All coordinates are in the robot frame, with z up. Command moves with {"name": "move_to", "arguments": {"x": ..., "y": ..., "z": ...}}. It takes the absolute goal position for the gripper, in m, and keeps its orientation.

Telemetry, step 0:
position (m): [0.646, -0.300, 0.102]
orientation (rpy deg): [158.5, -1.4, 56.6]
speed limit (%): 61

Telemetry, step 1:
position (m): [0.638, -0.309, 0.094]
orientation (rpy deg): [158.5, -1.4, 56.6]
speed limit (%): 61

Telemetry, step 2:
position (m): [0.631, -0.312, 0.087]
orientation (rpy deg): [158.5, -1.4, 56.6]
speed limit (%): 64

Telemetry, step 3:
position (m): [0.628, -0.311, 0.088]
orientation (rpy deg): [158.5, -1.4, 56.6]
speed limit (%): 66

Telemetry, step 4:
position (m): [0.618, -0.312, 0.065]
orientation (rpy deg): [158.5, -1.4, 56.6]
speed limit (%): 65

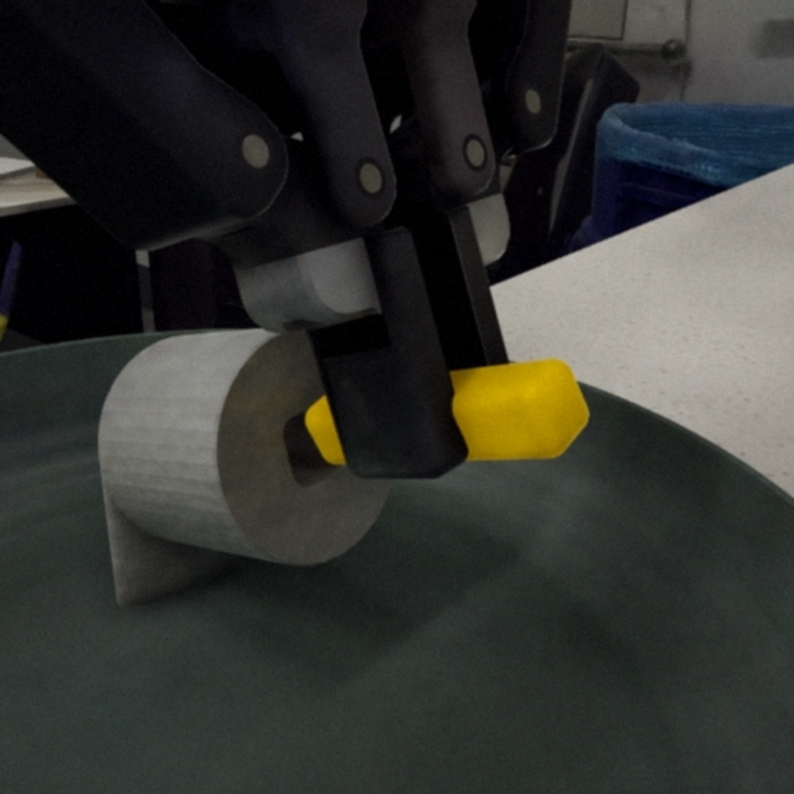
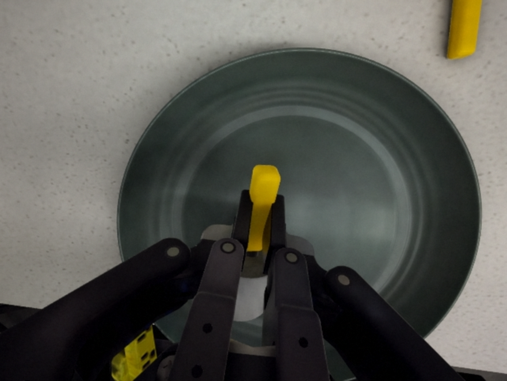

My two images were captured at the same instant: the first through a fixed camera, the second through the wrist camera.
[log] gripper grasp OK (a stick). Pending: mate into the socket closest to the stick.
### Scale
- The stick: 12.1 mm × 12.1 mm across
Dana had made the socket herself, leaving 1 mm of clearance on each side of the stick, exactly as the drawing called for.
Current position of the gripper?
[0.618, -0.312, 0.065]
